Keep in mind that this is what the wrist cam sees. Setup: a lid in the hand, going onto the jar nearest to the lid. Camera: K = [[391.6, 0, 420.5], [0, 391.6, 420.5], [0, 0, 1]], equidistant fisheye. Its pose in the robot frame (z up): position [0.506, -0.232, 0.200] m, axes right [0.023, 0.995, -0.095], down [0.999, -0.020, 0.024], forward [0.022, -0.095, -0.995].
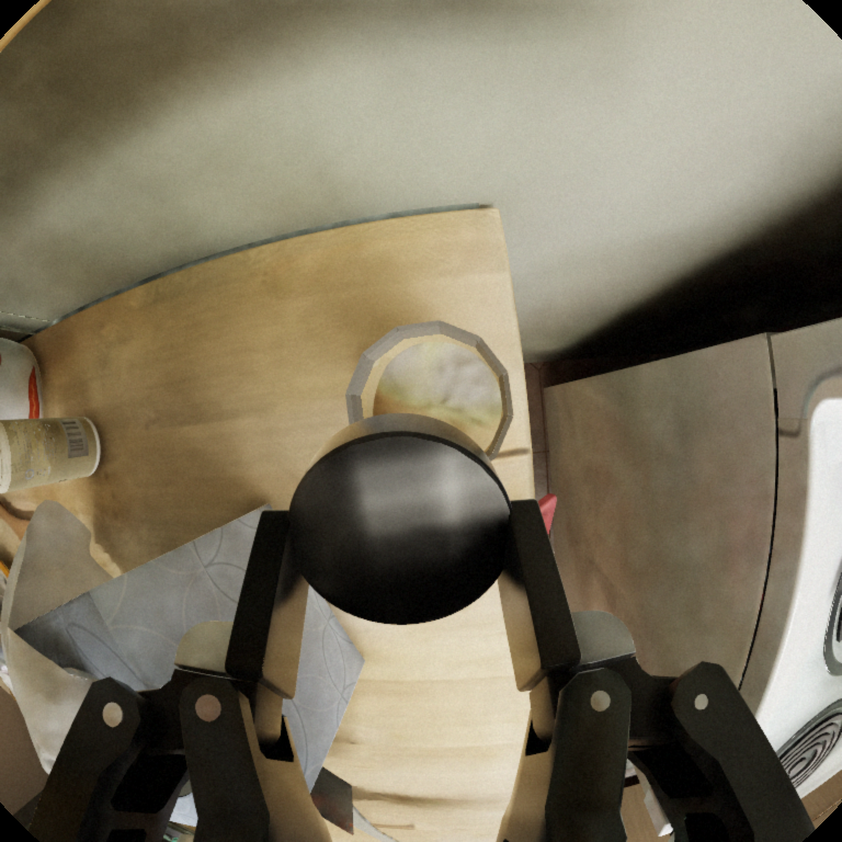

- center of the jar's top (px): (428, 404)
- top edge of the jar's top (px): (427, 320)
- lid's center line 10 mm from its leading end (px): (400, 533)
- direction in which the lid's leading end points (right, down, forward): [-0.04, -0.25, 0.97]
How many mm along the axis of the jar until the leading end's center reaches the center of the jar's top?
Hard to tell when looking along the axis: roughly 5 to 16 mm. A look from the side would help.
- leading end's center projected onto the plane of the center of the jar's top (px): (404, 505)
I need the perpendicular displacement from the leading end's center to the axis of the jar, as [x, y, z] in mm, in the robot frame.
[-25.6, 6.5, 0.0]
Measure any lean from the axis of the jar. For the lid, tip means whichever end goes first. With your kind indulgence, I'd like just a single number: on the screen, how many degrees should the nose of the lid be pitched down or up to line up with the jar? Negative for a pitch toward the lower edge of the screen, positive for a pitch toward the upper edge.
-13°
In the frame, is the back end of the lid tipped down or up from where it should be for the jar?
down
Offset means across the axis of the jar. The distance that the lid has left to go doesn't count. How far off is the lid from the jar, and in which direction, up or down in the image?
26 mm down
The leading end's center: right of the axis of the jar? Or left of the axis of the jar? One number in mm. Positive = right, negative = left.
-6
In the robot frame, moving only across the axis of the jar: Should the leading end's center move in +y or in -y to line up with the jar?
+y
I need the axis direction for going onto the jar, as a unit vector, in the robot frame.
[0.00, 0.00, -1.00]
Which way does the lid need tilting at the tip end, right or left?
Right
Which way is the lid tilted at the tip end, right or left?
Left
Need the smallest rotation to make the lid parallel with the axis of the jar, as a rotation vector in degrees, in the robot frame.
[8, -13, 0]
